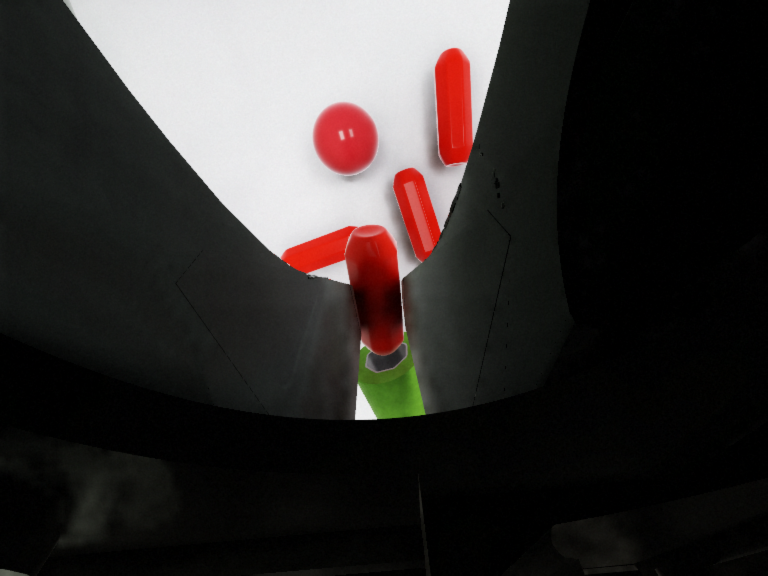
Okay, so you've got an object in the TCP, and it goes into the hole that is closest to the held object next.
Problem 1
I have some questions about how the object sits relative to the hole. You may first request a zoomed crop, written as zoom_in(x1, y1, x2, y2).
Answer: zoom_in(190, 200, 450, 460)
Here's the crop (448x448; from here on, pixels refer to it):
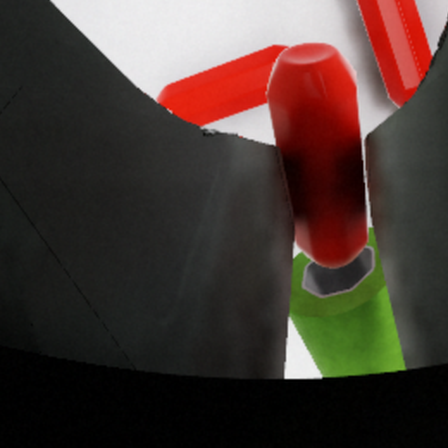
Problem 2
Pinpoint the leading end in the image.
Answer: (334, 251)
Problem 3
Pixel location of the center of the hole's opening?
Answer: (338, 267)
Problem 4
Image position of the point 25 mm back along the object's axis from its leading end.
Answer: (323, 169)
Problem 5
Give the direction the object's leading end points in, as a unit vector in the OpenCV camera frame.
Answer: [0.10, 0.82, 0.57]
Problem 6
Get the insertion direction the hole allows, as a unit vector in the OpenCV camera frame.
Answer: [0.35, 0.84, 0.41]
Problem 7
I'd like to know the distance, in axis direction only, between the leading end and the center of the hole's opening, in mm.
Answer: 7.6 mm
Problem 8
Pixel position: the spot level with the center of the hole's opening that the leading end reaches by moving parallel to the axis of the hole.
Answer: (345, 274)
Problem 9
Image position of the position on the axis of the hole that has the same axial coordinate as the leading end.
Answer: (327, 244)
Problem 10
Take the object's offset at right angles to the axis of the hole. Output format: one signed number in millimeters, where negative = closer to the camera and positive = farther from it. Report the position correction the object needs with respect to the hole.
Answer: 3.8
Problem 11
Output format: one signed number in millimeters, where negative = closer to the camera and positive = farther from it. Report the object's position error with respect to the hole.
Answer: -3.8
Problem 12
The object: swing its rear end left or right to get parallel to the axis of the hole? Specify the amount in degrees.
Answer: left, 12.0°
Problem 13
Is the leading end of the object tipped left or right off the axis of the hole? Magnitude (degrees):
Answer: left, 12.0°
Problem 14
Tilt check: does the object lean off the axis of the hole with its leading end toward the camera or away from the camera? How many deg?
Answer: away, 12.8°
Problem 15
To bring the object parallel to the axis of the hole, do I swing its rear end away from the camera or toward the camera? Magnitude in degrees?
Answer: away, 12.8°
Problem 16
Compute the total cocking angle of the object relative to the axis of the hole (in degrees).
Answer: 17.5°
